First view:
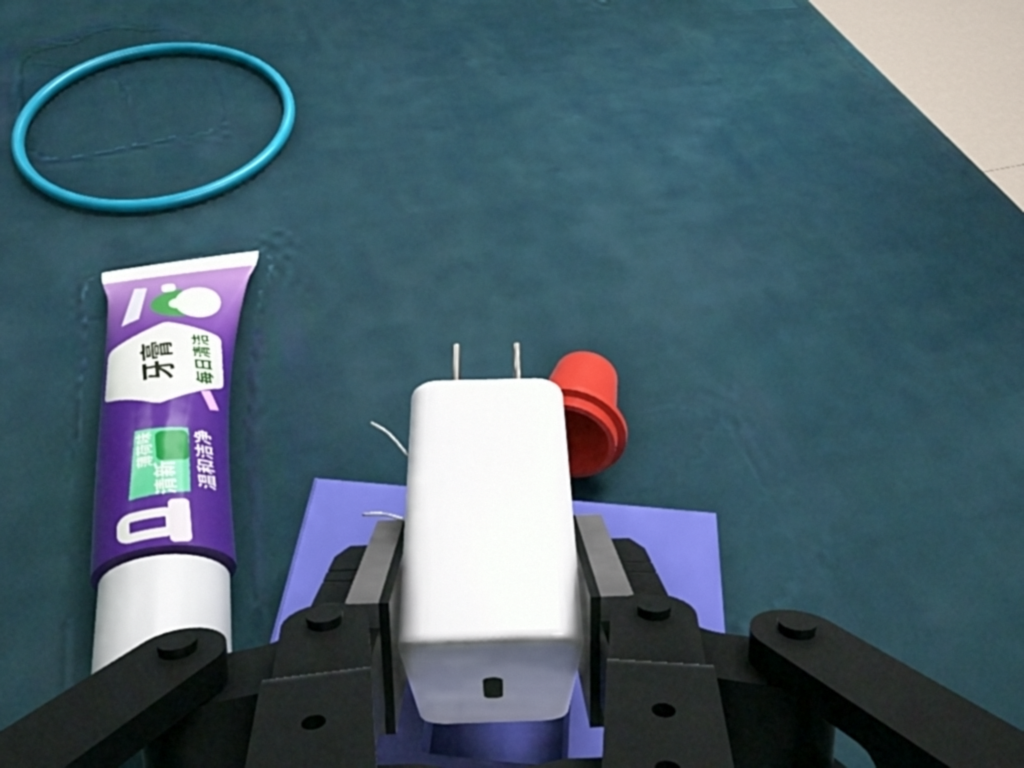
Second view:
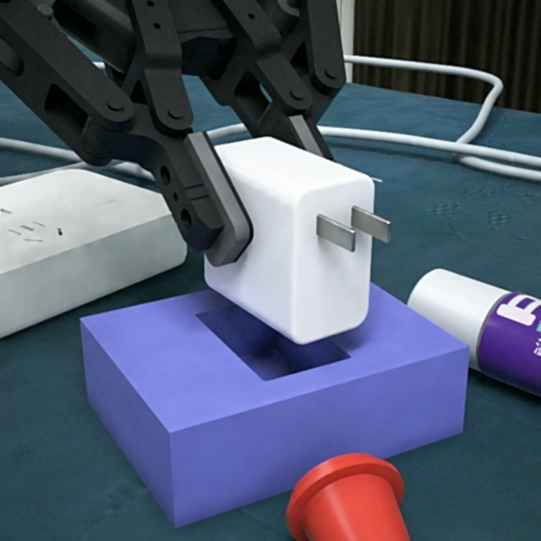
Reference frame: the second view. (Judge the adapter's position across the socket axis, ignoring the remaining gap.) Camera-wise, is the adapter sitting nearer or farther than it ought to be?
nearer
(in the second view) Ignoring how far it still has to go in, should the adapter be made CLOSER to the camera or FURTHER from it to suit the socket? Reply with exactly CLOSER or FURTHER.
FURTHER
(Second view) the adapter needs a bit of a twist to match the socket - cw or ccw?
cw
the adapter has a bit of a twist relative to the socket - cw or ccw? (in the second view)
ccw
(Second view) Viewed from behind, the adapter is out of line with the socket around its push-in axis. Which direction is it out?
Counterclockwise
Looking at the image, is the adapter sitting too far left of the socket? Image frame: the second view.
No
